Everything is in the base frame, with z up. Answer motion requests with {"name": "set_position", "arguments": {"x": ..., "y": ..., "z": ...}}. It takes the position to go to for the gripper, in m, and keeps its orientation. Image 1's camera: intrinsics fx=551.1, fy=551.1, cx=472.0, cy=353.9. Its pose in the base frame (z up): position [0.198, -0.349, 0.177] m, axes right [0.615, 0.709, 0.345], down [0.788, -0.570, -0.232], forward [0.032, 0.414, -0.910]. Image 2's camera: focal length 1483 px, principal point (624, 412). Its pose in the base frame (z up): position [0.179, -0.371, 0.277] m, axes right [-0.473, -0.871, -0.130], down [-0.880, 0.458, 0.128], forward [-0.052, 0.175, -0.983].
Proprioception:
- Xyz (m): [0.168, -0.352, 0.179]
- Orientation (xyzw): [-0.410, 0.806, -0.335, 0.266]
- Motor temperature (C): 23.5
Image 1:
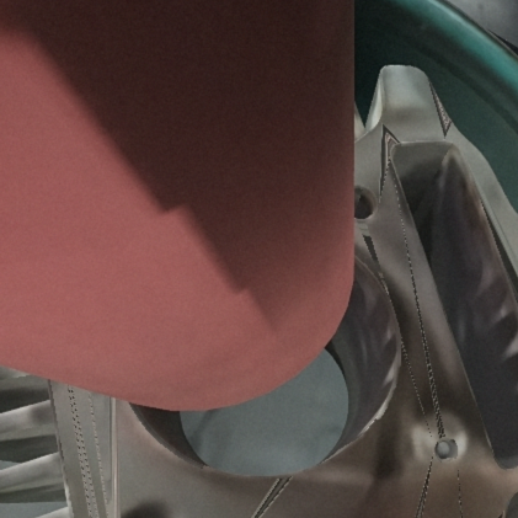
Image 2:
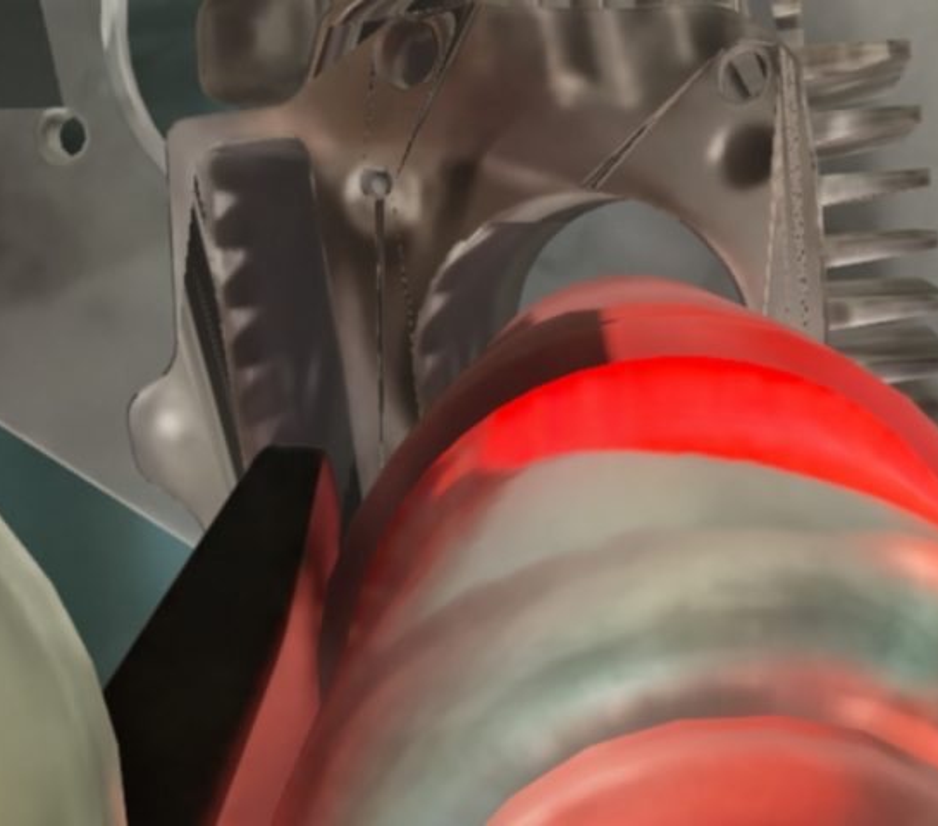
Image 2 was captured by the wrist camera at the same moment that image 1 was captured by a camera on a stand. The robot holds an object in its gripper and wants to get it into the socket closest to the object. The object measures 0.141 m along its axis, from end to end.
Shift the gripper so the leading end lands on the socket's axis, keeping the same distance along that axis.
{"name": "set_position", "arguments": {"x": 0.181, "y": -0.349, "z": 0.179}}

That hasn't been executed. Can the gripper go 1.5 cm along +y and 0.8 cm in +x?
{"name": "set_position", "arguments": {"x": 0.176, "y": -0.337, "z": 0.179}}
